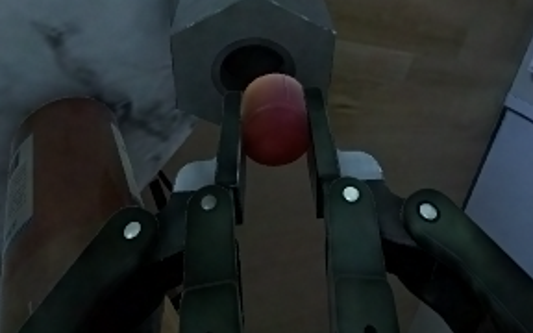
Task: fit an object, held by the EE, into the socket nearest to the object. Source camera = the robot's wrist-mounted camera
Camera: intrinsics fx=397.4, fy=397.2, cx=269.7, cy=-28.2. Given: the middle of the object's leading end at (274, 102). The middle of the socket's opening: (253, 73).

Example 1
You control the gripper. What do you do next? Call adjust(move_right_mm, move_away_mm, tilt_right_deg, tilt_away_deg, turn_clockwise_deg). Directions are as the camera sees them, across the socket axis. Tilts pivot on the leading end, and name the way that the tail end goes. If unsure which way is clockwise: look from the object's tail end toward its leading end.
adjust(-7.4, 0.6, 0, 9, 0)
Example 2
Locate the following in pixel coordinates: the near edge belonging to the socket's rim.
(251, 44)
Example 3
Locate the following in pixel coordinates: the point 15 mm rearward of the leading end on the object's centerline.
(276, 129)
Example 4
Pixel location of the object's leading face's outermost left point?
(240, 105)
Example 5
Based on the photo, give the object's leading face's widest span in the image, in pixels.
66 px
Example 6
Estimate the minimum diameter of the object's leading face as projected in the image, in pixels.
57 px
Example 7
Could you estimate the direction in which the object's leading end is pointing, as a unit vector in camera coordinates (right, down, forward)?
[-0.05, -0.28, 0.96]
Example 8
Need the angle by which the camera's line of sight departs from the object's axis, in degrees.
35°
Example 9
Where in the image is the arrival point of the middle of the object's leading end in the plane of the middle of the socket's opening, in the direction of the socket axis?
(270, 70)
